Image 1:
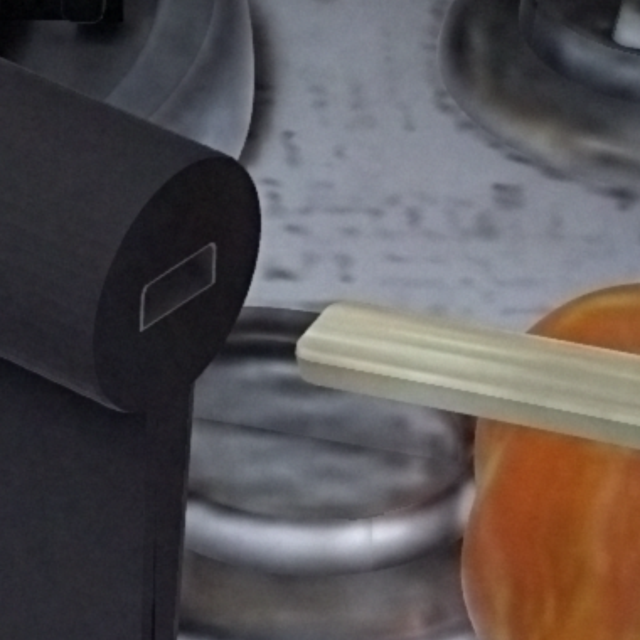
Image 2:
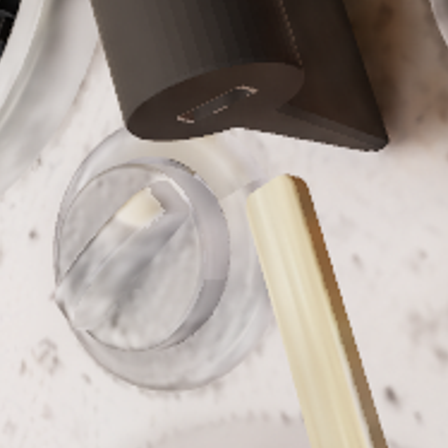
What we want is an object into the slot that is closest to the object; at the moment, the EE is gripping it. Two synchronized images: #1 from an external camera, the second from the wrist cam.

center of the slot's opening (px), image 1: (178, 285)
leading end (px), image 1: (316, 337)
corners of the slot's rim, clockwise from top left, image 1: (144, 288), (213, 242), (211, 282), (142, 328)
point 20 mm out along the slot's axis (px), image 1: (373, 373)
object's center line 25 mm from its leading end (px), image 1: (581, 388)
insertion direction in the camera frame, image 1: [-0.78, -0.38, 0.50]
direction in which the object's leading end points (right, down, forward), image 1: [-0.82, -0.18, 0.54]
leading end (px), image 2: (271, 187)
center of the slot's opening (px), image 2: (216, 104)
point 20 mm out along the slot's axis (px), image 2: (262, 259)
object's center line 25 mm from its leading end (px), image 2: (329, 385)
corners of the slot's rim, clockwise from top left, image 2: (177, 117), (238, 86), (255, 92), (195, 121)
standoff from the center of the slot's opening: 11.9 mm
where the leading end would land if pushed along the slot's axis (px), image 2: (244, 96)
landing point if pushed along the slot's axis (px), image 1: (201, 286)

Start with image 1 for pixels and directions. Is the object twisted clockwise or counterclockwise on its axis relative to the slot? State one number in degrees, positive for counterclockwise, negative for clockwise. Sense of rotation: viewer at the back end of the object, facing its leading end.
10

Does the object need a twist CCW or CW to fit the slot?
It needs a 10° twist CW.

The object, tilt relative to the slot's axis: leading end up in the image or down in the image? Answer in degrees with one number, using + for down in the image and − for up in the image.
11

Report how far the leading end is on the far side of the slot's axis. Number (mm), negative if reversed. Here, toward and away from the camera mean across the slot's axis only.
3.5

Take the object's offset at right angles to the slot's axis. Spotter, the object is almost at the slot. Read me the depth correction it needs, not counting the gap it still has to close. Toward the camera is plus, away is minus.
+3.5 mm

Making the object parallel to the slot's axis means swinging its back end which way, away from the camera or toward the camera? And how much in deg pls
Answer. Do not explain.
away, 3 degrees

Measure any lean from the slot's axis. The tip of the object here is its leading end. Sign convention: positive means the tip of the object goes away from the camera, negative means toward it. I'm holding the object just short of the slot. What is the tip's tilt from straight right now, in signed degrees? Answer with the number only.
3
